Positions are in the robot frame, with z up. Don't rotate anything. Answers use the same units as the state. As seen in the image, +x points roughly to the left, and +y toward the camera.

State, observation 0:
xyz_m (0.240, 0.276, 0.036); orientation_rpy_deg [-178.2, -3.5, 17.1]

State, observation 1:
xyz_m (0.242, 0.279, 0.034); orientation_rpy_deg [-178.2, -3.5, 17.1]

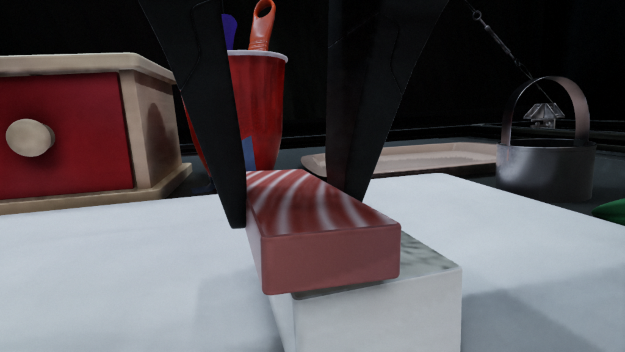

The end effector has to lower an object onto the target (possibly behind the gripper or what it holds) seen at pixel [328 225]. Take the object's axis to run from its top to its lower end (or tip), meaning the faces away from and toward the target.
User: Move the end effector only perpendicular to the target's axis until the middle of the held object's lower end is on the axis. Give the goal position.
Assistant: (0.232, 0.273, 0.034)

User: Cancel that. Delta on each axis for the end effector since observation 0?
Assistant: (0.002, 0.003, -0.002)

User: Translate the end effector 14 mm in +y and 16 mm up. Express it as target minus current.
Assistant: (0.000, 0.014, 0.016)
